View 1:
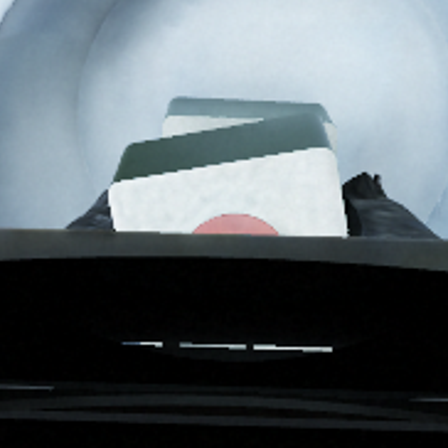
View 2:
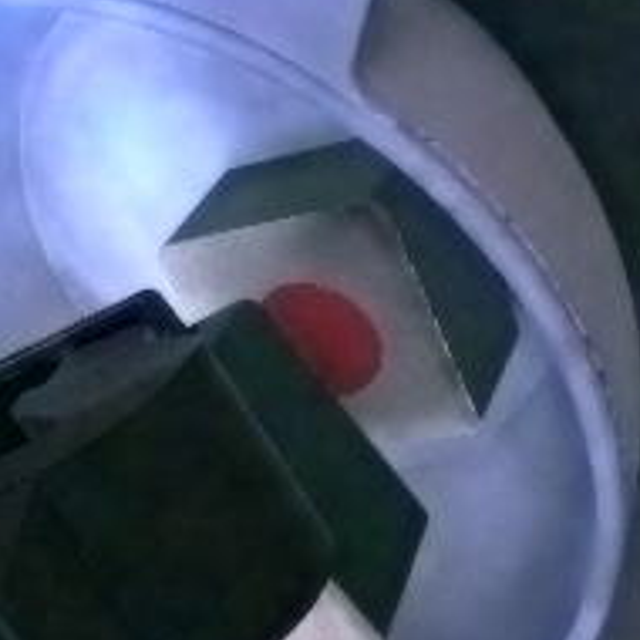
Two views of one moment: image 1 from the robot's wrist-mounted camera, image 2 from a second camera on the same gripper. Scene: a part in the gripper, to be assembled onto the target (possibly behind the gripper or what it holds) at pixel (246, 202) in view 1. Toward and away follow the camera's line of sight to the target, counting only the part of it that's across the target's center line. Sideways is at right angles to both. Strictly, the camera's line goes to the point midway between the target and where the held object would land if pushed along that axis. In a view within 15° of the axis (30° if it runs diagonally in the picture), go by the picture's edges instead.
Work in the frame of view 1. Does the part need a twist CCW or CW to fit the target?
It needs a 13° twist CW.
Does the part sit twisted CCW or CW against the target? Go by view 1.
It sits twisted 13° CCW.
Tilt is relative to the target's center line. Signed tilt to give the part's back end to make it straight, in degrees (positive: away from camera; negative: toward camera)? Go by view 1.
-4°
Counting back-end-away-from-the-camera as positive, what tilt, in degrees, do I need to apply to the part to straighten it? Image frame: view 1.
-4 degrees
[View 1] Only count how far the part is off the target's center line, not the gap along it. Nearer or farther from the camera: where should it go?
farther
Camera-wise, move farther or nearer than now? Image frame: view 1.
Farther
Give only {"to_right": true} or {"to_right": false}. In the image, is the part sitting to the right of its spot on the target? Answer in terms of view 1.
{"to_right": false}
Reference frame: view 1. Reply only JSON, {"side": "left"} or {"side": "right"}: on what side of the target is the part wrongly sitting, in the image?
{"side": "left"}
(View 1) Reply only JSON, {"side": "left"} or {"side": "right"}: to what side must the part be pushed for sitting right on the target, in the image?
{"side": "right"}
